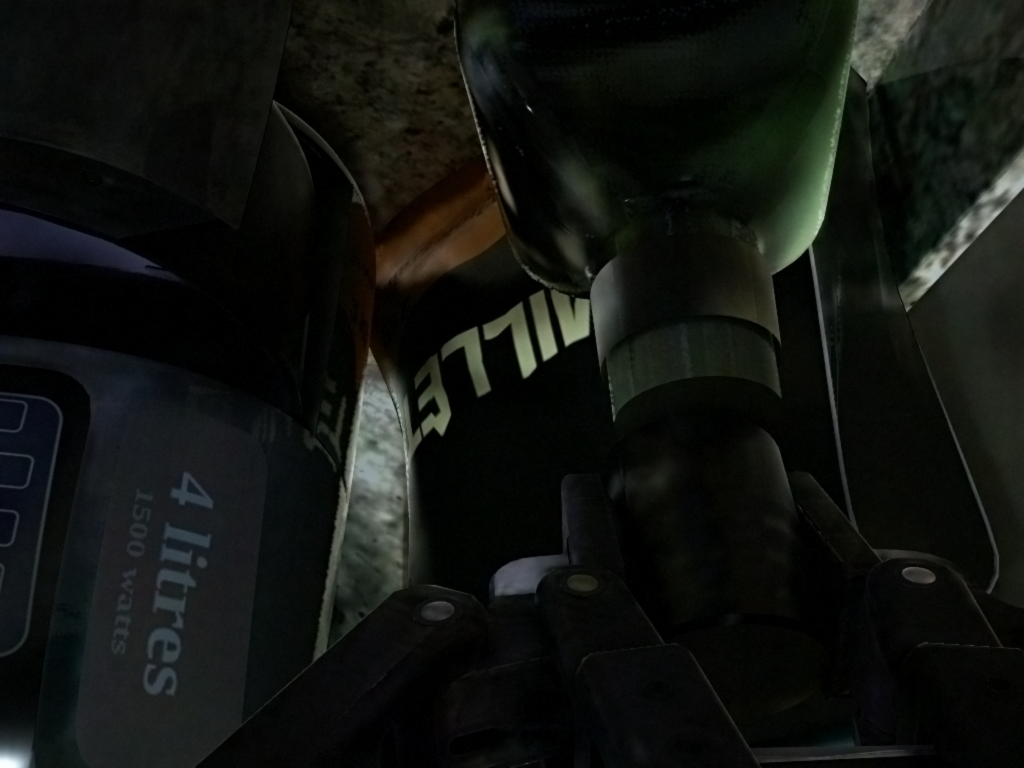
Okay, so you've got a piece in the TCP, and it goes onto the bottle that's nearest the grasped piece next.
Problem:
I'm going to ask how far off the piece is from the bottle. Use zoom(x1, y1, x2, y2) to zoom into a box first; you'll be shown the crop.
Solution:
zoom(450, 268, 950, 768)
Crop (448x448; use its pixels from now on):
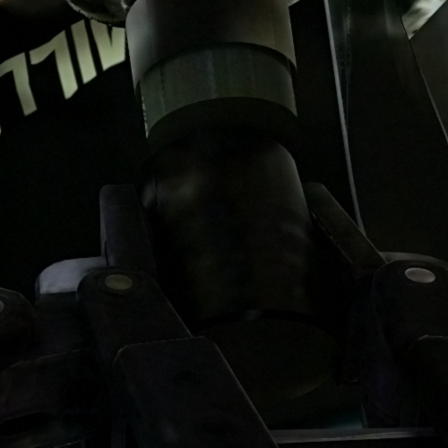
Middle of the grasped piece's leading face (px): (214, 184)
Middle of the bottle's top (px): (222, 135)
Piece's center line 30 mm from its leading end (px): (240, 325)
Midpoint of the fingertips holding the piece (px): (209, 228)
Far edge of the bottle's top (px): (225, 168)
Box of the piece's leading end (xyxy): [133, 129, 296, 233]
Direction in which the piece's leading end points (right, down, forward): [-0.01, -0.71, 0.71]
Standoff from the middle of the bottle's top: 5.4 mm
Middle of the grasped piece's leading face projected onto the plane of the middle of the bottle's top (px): (211, 159)
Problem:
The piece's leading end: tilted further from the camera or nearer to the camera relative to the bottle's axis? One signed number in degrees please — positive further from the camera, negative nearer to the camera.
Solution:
14
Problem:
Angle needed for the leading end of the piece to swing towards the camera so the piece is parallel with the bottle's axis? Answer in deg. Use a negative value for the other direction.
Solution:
14
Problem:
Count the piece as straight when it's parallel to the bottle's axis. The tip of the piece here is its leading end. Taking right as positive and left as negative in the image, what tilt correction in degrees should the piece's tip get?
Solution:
3°
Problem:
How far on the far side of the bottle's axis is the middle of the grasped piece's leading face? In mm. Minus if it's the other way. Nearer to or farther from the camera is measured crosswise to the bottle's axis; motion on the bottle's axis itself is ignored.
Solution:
9.3
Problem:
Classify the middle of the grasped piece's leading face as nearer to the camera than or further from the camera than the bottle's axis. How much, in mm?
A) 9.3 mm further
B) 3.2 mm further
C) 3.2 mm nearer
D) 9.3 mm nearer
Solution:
A
